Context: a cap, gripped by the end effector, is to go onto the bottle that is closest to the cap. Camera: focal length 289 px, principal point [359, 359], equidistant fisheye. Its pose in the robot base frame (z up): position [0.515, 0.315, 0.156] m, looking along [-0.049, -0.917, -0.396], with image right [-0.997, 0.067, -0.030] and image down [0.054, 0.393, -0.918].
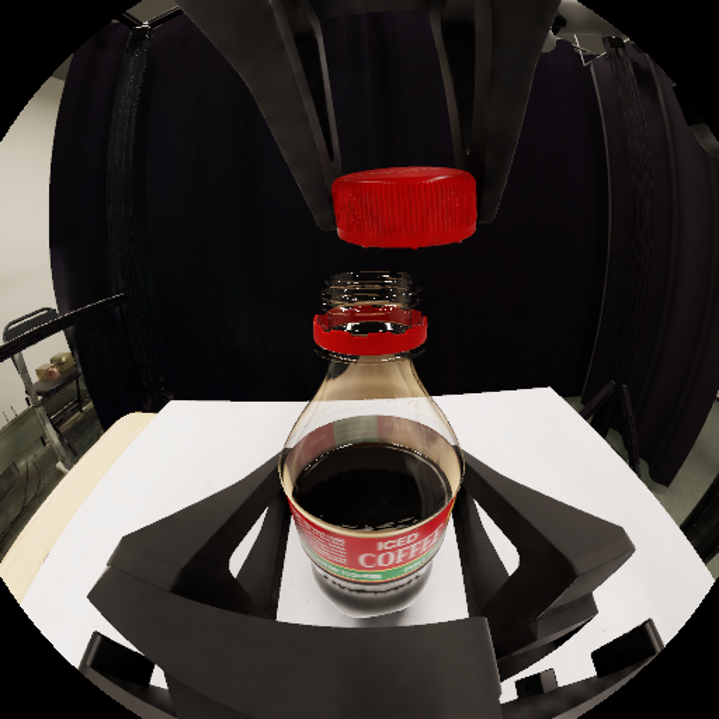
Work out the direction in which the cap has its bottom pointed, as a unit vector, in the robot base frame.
[-0.12, -0.30, -0.95]

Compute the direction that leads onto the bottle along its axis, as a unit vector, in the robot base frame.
[0.00, 0.00, -1.00]

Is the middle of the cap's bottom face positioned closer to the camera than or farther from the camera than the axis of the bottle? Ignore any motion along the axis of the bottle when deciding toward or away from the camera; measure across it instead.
Closer

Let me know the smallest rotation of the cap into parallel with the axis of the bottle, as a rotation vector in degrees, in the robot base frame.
[18, -7, 0]

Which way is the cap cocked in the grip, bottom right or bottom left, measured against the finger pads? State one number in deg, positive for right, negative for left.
0

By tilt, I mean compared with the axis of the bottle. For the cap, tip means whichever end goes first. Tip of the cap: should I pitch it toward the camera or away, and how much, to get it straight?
Toward, 18°

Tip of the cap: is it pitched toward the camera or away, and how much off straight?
Away, 18°

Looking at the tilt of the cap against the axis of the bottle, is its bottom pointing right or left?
Right

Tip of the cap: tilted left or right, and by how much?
Right by 4°

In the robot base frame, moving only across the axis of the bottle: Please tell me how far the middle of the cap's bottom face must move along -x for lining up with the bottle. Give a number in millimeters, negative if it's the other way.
-7

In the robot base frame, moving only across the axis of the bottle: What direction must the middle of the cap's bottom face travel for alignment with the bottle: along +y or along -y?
-y

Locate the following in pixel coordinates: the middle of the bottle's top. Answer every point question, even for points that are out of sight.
[369, 275]

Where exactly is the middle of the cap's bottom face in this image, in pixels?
[406, 227]

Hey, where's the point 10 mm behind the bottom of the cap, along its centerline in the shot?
[403, 182]

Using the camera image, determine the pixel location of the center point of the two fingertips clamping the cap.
[406, 221]

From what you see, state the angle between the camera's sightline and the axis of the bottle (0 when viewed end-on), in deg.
83

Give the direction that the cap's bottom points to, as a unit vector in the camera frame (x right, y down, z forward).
[0.13, 0.74, 0.66]

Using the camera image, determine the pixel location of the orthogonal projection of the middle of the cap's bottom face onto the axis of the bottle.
[368, 229]

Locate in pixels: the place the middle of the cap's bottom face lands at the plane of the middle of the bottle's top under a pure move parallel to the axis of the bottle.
[406, 279]

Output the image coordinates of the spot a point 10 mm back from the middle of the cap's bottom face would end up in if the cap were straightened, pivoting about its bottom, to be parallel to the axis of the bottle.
[405, 183]

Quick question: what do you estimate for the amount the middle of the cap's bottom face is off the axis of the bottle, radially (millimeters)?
13
